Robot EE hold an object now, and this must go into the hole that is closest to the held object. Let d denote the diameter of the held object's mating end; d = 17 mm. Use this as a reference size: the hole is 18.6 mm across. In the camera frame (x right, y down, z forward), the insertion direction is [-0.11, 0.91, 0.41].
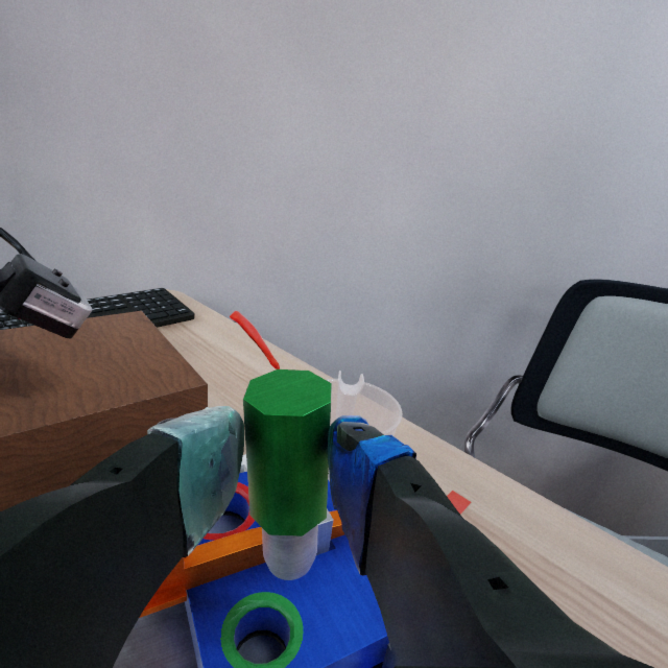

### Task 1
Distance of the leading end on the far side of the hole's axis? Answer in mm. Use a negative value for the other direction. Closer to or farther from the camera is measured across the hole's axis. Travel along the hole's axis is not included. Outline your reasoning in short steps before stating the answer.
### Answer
Leading end at (290, 559), hole at (262, 630)
Gap along the axis ≈ 27.3 mm
Pushed straight in, it lands at (284, 614)
Its miss has a component of 16.8 px to the far side
Scale that way ≈ 3.02 px/mm
Offset = 16.8 / 3.02 = 5.6 mm
Answer: 5.6
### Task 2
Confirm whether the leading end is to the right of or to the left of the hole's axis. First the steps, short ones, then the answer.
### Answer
Leading end at (290, 559), hole at (262, 630)
Gap along the axis ≈ 27.3 mm
Pushed straight in, it lands at (284, 614)
Its miss has a component of 20.5 px right
Scale that way ≈ 2.97 px/mm
Offset = 20.5 / 2.97 = 6.9 mm
Answer: Right
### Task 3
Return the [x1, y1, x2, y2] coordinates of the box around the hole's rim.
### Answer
[232, 601, 292, 663]
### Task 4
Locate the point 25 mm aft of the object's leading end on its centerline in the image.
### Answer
(289, 501)
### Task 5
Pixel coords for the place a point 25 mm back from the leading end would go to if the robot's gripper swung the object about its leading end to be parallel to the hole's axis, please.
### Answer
(296, 501)
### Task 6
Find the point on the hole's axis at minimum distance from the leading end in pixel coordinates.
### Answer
(266, 575)
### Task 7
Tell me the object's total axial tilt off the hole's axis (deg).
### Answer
4
